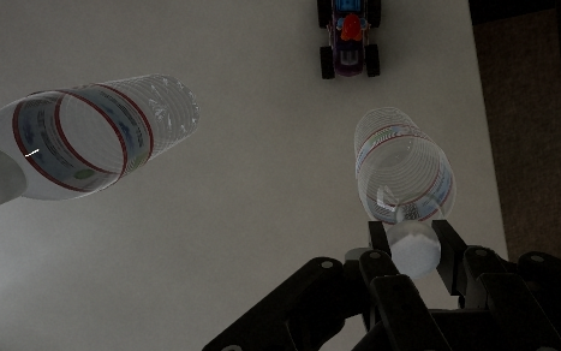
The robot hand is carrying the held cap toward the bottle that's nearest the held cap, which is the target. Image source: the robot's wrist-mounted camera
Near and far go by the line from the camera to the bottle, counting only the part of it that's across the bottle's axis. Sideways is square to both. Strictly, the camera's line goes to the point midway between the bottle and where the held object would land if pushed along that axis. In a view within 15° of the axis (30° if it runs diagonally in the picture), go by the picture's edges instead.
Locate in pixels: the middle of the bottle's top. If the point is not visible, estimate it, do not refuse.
[422, 225]

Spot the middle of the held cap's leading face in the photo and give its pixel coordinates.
[408, 244]

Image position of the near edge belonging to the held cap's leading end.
[399, 221]

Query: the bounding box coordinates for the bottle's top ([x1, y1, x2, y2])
[401, 205, 444, 243]

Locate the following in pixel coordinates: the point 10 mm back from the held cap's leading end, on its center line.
[412, 255]

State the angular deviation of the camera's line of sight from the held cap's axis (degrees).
35°

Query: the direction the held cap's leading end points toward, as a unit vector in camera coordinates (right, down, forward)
[-0.03, -0.47, 0.88]

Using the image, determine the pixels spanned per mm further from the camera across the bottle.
1.7

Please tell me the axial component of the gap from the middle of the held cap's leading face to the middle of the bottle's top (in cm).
0.83 cm

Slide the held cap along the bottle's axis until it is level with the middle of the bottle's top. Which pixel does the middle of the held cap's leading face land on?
[405, 235]

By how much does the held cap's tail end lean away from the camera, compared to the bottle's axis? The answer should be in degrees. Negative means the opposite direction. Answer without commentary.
+1

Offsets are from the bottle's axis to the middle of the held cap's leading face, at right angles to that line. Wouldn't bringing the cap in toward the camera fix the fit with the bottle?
Yes

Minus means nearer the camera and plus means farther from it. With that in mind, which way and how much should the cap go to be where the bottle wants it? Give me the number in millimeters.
-2.5 mm

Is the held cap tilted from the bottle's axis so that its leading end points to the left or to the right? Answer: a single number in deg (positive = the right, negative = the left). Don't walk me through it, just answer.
0

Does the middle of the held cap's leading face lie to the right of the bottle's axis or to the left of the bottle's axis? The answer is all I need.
Left

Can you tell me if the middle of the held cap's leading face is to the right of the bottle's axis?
No
